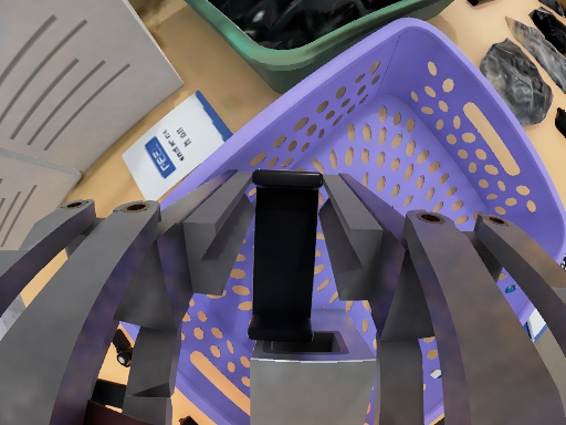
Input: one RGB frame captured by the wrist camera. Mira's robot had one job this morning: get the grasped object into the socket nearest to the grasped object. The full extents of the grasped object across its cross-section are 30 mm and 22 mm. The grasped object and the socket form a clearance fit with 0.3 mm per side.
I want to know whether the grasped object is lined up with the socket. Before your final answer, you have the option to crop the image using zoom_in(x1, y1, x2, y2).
zoom_in(120, 140, 390, 410)
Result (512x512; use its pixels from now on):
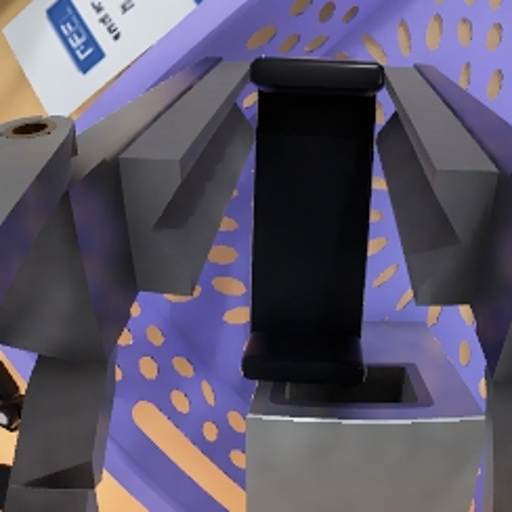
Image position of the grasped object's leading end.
[303, 365]
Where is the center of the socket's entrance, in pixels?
[350, 382]
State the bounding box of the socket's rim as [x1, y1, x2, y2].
[283, 363, 419, 403]
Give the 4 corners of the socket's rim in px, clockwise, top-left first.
[290, 363], [404, 366], [419, 403], [283, 400]
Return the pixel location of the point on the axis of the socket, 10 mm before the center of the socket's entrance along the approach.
[352, 346]
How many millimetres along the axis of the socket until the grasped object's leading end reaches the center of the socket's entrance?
1.4 mm
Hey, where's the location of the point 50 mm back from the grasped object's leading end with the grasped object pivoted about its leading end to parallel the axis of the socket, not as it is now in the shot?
[312, 172]
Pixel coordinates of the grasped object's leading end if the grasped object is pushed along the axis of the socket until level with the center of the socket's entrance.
[303, 370]
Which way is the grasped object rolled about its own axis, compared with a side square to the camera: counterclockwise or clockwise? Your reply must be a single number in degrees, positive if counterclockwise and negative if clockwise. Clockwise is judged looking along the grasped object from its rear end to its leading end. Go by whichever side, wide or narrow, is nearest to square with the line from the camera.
0
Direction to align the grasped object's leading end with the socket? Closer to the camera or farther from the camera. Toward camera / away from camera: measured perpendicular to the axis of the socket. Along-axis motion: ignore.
Closer
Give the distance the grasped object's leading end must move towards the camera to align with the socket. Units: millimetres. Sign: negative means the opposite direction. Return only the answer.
6.2
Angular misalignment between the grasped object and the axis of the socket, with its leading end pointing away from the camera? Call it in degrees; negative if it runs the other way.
5
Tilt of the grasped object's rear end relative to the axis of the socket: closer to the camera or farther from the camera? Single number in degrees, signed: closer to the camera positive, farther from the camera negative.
5
